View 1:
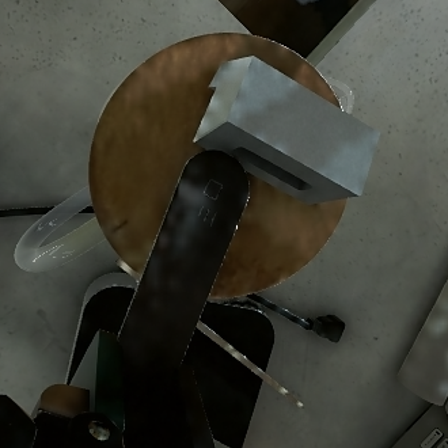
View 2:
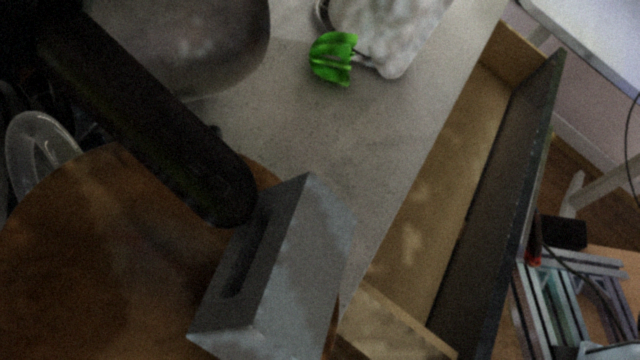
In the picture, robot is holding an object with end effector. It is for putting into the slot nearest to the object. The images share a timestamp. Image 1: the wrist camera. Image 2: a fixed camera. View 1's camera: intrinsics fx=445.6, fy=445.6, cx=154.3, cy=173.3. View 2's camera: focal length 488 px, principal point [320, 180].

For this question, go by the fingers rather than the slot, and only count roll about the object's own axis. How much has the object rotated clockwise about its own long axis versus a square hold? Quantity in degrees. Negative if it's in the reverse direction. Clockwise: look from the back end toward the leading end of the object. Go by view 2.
+1

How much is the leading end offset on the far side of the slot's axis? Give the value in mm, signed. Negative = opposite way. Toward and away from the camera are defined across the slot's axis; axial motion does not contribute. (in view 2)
+12.8

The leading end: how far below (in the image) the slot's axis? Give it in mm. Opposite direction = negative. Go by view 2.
-8.9

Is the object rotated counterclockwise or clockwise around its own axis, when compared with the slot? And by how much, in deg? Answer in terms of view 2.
0°

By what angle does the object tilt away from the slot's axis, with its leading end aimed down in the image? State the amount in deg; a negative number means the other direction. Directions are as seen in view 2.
+2

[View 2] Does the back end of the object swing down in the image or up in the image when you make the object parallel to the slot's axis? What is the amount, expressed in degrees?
2° down

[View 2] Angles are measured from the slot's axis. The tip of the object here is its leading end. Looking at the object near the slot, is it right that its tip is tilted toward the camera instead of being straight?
No

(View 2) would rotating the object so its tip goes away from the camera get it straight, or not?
no
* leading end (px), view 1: [227, 155]
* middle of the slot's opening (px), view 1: [272, 169]
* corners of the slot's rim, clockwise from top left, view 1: [229, 151], [241, 145], [316, 187], [300, 191]
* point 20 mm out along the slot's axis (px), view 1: [252, 223]
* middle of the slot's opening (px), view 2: [247, 251]
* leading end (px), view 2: [251, 213]
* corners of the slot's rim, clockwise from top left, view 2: [255, 213], [275, 206], [238, 296], [217, 300]
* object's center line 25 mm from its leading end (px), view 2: [192, 158]
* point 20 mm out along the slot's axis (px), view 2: [194, 208]
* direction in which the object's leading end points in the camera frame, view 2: [0.58, 0.65, 0.49]
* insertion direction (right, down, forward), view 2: [0.62, 0.63, 0.47]
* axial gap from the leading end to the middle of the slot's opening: 1.0 mm
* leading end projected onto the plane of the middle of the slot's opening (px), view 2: [253, 215]
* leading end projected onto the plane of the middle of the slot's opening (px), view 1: [228, 152]
